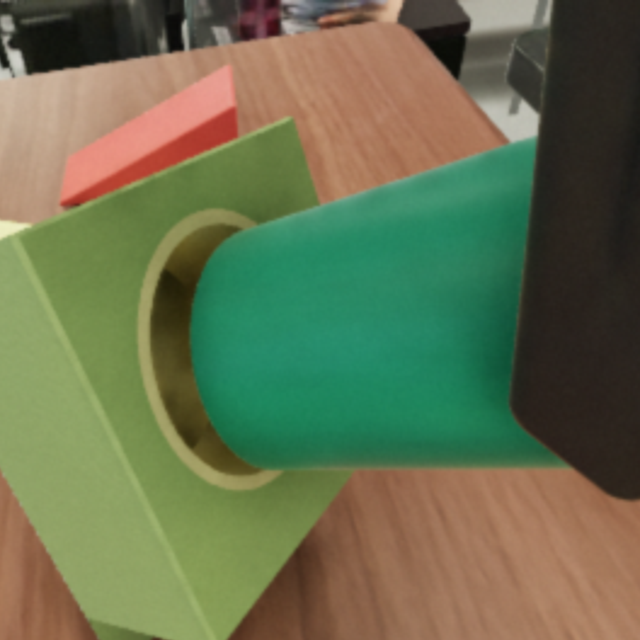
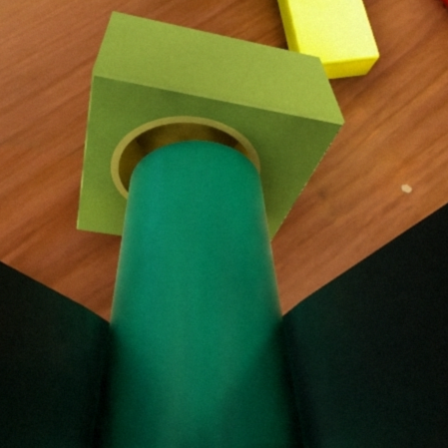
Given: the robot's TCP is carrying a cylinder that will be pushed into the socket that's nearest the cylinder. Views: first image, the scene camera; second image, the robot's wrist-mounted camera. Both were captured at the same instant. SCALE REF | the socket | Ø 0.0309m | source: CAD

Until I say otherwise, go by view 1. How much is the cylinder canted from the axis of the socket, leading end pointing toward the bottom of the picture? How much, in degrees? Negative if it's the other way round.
0
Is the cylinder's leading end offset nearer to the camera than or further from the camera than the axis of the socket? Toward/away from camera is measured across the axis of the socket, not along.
further
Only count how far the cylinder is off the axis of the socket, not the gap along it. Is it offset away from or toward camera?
Away
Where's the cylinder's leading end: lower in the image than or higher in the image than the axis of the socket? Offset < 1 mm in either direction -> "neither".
neither
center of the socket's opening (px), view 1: (241, 351)
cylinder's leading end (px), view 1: (267, 351)
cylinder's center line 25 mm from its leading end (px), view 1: (469, 324)
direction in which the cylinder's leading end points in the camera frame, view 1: [-0.74, 0.02, 0.67]
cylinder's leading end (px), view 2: (195, 185)
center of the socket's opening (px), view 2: (185, 174)
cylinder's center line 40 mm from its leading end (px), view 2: (195, 376)
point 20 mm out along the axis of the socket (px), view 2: (182, 249)
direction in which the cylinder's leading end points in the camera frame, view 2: [0.00, -0.67, 0.74]
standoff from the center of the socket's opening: 1.6 mm
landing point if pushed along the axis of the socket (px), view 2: (195, 180)
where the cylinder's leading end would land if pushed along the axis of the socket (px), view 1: (257, 353)
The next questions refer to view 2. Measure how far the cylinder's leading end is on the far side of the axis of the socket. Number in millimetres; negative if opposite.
+2.1
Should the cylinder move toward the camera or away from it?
toward
